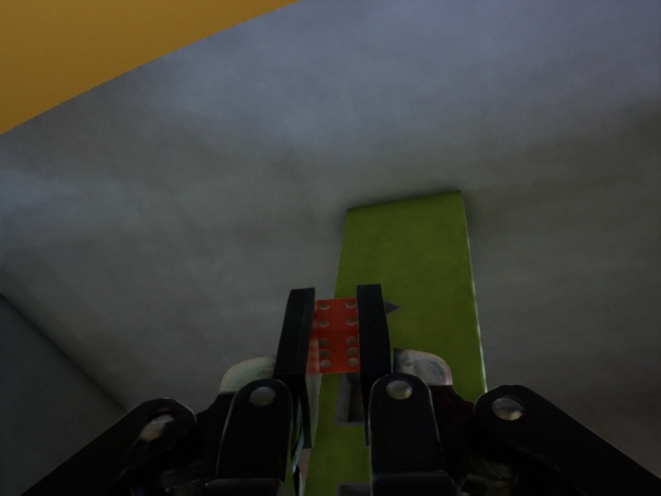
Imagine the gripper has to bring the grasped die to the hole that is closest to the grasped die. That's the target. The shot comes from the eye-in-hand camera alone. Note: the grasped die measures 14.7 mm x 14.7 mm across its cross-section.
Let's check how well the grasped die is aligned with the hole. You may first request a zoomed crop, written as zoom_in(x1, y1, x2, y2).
zoom_in(270, 310, 430, 470)
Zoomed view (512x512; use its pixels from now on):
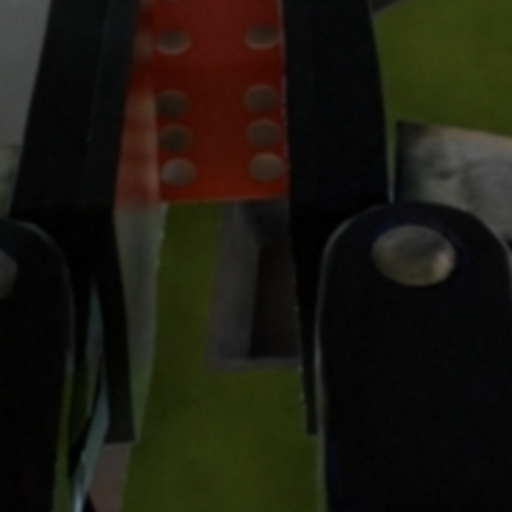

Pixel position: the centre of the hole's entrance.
(316,268)

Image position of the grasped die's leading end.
(223,144)

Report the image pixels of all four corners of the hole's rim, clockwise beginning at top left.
(235,193), (412,181), (408,352), (216,359)

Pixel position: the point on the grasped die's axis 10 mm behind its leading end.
(216,55)

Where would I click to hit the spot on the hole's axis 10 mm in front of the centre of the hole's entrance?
(289,206)

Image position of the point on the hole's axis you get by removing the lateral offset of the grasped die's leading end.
(273,172)

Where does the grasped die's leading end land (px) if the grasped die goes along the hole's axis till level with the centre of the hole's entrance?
(269,239)

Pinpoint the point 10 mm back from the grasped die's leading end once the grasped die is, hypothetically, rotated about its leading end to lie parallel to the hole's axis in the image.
(190,74)

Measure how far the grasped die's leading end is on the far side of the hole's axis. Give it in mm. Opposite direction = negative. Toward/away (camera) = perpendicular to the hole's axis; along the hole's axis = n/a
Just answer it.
5.2

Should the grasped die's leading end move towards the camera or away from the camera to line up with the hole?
towards

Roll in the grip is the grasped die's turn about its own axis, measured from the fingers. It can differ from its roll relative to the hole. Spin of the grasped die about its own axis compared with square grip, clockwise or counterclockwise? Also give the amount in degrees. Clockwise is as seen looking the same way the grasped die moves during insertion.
counterclockwise, 1 degree

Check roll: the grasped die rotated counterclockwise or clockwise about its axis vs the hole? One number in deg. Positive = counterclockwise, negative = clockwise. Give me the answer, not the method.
9

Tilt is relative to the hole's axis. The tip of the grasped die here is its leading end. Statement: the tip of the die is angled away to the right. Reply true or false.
false

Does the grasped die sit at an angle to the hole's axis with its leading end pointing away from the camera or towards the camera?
towards

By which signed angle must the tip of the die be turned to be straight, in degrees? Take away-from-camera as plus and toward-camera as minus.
+7°
